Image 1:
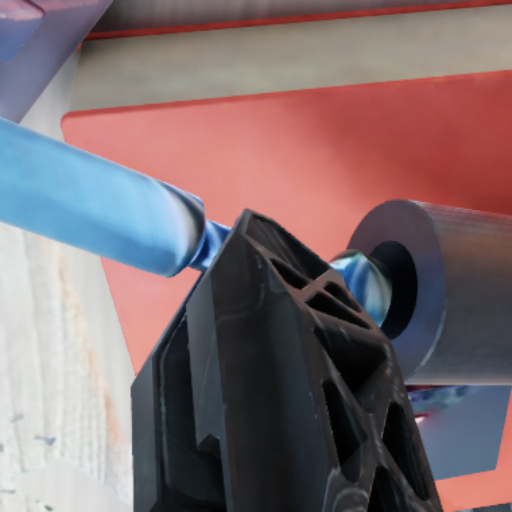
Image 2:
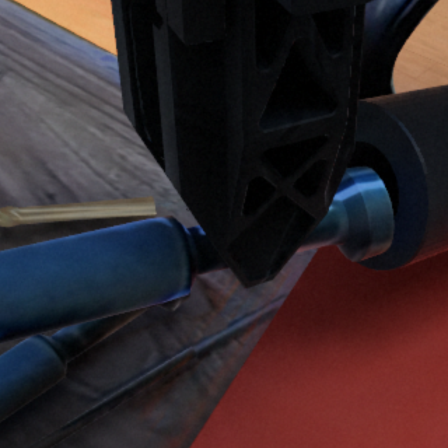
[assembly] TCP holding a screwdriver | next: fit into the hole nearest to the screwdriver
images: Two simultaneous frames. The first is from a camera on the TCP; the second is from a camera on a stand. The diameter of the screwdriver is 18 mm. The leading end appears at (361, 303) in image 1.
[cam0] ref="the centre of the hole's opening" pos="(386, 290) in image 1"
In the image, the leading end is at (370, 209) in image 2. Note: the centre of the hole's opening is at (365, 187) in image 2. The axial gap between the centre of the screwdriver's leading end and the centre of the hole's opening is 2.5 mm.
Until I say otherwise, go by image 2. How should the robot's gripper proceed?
Tilt the screwdriver's rear end 3° down in the image and 14° toward the camera, pivoting on its leading end. Move the screwdriver 5 mm up in the image and 3 mm away from the camera. Then slide it straight in.
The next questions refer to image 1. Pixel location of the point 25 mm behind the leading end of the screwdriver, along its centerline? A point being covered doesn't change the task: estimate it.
(251, 260)
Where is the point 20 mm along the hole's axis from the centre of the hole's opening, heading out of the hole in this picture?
(293, 283)
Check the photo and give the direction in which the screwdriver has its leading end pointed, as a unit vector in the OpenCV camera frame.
[0.74, 0.33, 0.58]
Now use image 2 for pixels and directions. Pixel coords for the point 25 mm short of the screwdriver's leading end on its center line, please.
(250, 237)
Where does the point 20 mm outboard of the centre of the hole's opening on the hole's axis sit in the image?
(285, 209)
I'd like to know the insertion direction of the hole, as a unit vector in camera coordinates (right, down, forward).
[0.75, -0.17, 0.64]
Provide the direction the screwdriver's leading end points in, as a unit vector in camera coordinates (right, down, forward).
[0.89, -0.17, 0.43]
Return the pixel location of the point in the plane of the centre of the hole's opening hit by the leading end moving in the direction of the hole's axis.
(380, 206)
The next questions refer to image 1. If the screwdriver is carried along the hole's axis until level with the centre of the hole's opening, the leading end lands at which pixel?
(372, 304)
